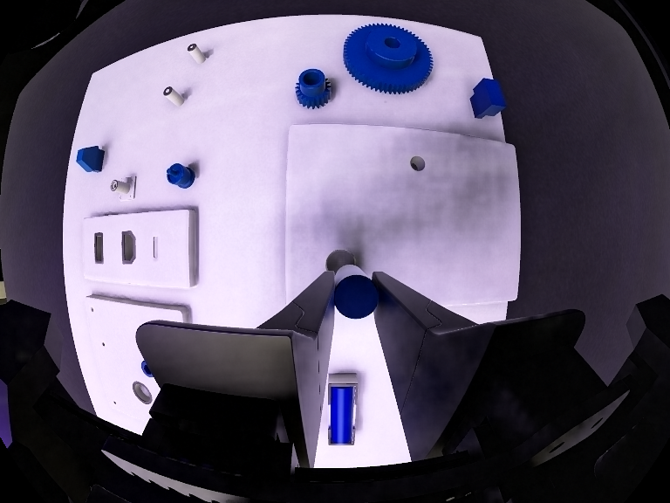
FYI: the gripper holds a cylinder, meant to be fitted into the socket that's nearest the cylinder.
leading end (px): (349, 279)
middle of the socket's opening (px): (341, 264)
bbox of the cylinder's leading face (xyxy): [334, 264, 364, 294]
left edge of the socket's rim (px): (325, 265)
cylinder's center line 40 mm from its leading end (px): (354, 292)
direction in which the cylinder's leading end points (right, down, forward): [0.01, -0.02, 1.00]
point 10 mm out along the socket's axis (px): (341, 266)
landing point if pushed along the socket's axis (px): (349, 278)

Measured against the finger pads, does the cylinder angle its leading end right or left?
right

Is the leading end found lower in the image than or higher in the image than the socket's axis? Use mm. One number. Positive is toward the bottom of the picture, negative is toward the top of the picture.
7.5

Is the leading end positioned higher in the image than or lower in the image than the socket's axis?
lower
